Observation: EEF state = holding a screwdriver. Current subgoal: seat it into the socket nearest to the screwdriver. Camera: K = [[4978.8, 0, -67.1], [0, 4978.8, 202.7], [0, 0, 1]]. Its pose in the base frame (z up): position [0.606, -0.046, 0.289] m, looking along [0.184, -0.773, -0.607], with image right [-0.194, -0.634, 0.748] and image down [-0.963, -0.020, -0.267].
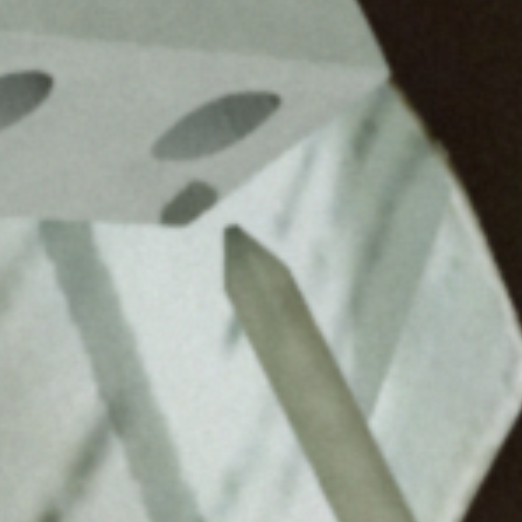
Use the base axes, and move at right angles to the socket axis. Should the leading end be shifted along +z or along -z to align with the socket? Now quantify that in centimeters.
0.38 cm +z
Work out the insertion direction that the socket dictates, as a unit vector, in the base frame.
[0.96, -0.02, -0.27]
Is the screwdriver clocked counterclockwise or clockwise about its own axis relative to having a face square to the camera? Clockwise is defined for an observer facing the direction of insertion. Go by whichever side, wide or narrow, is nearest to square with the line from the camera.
counterclockwise
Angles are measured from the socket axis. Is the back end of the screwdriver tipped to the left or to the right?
right
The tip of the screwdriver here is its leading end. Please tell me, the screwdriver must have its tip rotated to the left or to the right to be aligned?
To the right.
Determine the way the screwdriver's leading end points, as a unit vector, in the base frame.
[0.96, -0.01, -0.30]
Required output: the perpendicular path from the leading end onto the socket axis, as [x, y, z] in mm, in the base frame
[1.1, 1.8, 3.8]
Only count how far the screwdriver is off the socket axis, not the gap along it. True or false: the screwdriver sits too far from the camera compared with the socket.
True
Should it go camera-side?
Yes.
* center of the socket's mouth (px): (215, 126)
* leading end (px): (230, 226)
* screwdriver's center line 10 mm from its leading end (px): (281, 329)
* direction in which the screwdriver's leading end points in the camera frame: [-0.40, -0.84, 0.37]
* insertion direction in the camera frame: [-0.37, -0.86, 0.36]
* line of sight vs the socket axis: 70°
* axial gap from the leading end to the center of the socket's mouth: 0.72 cm
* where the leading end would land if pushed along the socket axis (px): (195, 152)
